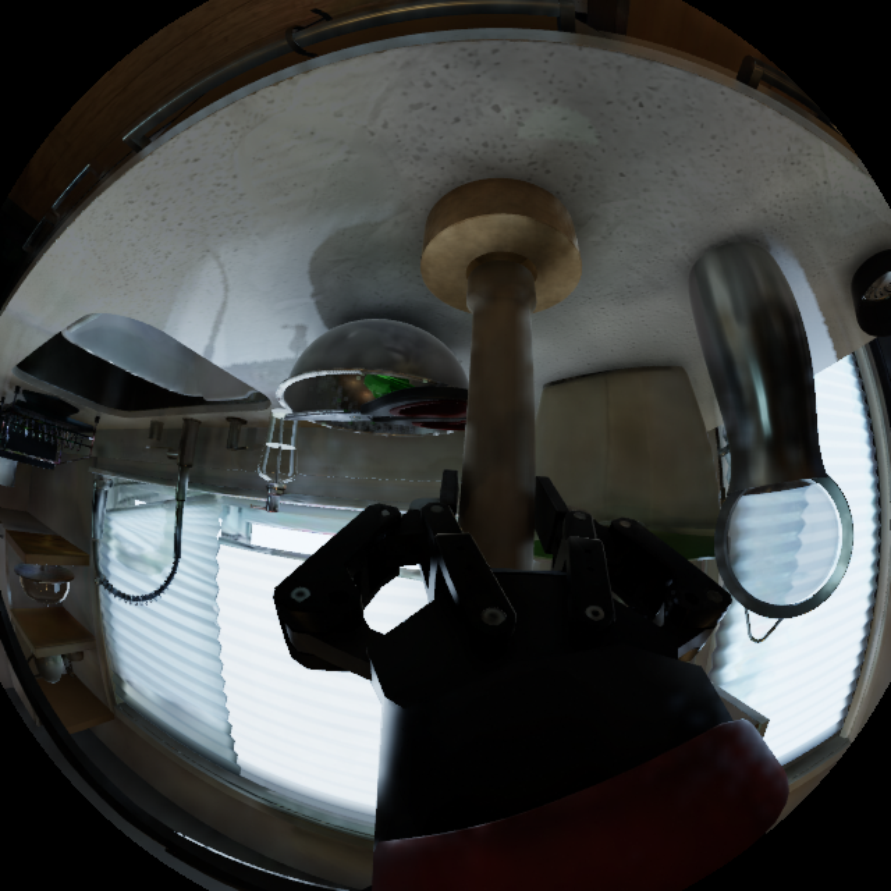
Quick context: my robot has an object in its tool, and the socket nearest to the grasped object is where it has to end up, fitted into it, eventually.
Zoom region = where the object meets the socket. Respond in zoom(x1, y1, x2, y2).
zoom(300, 180, 670, 550)
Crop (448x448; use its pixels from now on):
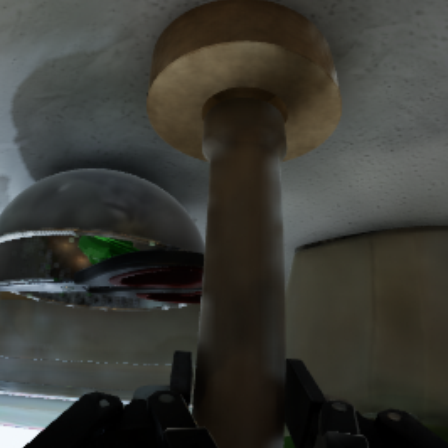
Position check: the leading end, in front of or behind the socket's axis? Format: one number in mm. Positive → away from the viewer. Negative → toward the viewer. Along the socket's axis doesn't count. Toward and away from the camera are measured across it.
+2.9
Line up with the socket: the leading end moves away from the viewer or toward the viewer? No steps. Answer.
Toward
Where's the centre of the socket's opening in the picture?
(244, 115)
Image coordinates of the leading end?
(244, 121)
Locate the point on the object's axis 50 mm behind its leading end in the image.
(244, 207)
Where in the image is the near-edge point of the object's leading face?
(242, 94)
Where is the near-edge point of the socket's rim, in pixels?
(243, 85)
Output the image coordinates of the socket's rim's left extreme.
(201, 116)
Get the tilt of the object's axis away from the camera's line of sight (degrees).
49.7 degrees
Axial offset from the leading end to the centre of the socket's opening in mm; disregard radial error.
2.0 mm
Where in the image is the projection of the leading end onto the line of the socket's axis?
(244, 118)
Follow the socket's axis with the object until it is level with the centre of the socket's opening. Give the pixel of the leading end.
(244, 118)
